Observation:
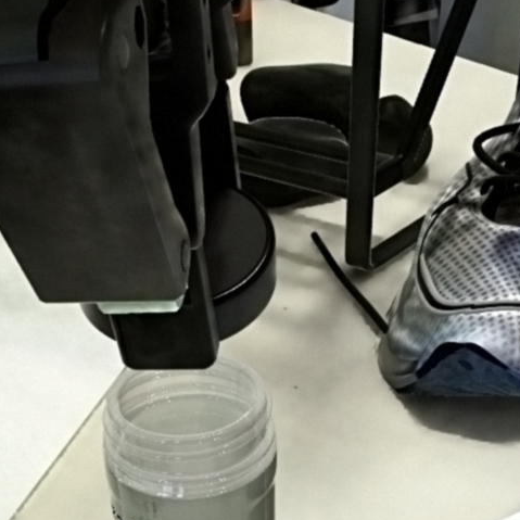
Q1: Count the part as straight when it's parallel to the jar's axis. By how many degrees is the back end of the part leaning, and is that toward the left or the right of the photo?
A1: 2°, toward the left.

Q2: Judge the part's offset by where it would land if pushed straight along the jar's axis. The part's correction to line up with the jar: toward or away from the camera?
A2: Toward

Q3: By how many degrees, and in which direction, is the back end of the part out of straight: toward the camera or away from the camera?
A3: 15°, toward the camera
